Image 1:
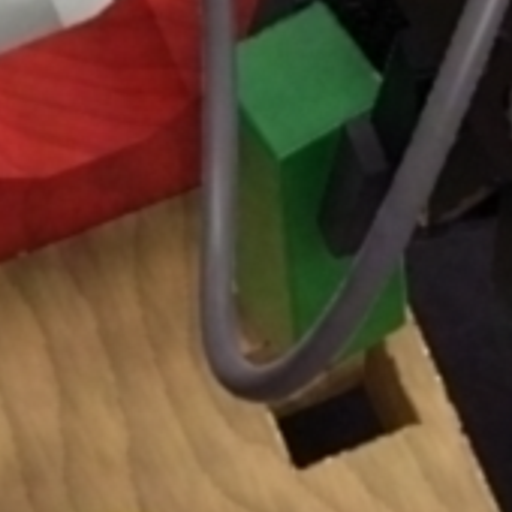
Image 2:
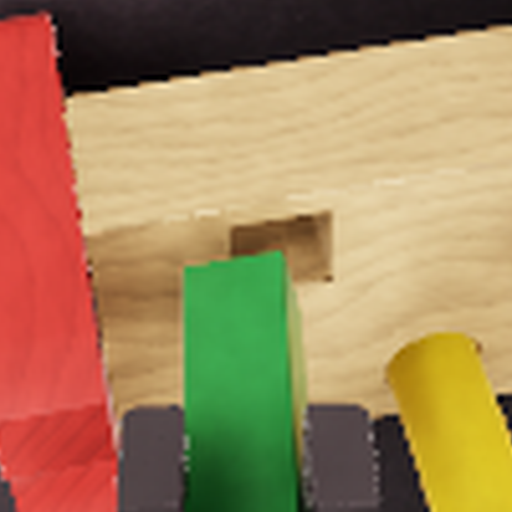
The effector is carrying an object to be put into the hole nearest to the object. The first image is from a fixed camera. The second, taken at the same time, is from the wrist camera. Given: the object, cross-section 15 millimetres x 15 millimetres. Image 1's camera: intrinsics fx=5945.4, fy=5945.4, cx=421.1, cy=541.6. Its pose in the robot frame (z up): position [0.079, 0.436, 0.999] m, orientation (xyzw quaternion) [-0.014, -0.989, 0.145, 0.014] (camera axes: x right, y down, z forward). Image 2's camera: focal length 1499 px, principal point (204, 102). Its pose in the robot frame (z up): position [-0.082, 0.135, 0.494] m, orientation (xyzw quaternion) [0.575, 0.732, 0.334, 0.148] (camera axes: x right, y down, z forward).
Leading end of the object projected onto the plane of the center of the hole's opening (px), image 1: (321, 327)
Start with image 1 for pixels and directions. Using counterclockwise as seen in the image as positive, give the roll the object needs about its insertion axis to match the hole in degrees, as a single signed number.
-10
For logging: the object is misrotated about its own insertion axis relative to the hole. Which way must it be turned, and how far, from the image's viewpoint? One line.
clockwise 10 degrees
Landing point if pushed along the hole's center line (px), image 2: (234, 255)
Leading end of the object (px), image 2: (242, 287)
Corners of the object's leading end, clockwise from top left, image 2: (180, 262), (282, 245), (302, 311), (204, 327)
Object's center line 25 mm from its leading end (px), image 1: (311, 206)
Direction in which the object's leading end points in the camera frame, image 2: [-0.01, -0.67, 0.74]
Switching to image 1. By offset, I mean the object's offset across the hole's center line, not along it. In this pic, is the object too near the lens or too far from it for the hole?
Too far
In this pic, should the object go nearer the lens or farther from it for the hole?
Nearer
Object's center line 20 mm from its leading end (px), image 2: (247, 399)
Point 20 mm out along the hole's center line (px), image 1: (333, 331)
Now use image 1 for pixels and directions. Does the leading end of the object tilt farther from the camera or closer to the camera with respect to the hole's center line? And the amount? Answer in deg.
8° closer
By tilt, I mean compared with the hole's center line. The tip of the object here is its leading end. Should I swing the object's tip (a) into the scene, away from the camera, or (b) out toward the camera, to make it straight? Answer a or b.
a
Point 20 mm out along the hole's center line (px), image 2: (310, 359)
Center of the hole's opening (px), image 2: (281, 255)
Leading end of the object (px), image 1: (322, 309)
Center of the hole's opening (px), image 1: (331, 387)
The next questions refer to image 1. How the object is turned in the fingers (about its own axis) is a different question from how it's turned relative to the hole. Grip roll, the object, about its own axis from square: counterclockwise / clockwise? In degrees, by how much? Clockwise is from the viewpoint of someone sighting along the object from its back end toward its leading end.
13° counterclockwise
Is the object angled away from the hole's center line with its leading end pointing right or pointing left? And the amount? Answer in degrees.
3° right
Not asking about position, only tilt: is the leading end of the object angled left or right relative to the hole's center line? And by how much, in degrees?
3° right
